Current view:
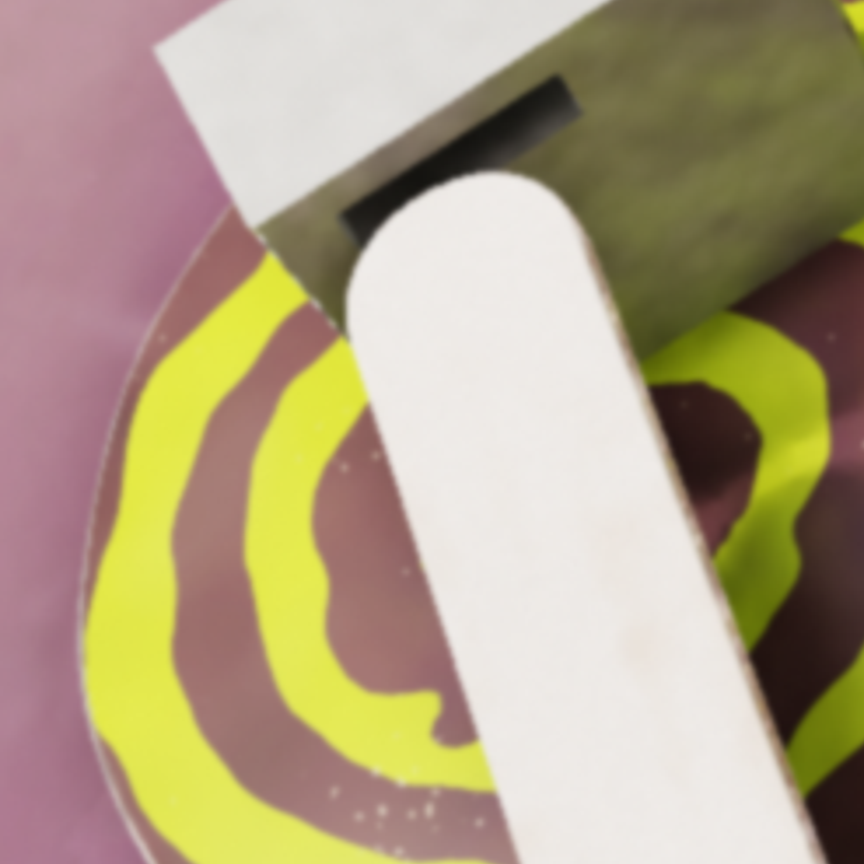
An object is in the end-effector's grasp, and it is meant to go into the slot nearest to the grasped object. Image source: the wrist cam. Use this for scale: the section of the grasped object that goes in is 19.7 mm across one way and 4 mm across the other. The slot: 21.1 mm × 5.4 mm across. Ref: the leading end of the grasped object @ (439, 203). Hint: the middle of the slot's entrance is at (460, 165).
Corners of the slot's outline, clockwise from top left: (332, 217), (559, 71), (586, 113), (363, 256)
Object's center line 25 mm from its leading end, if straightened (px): (568, 427)
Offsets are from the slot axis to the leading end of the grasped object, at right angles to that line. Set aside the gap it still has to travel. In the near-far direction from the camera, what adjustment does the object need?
Move it farther from the camera.
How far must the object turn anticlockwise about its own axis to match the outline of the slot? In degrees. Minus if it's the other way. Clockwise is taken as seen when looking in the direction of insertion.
-2
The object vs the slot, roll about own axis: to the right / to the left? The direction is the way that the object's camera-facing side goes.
Left
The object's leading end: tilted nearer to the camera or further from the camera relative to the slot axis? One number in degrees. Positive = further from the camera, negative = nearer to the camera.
0
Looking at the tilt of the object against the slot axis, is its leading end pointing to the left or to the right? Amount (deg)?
8° right
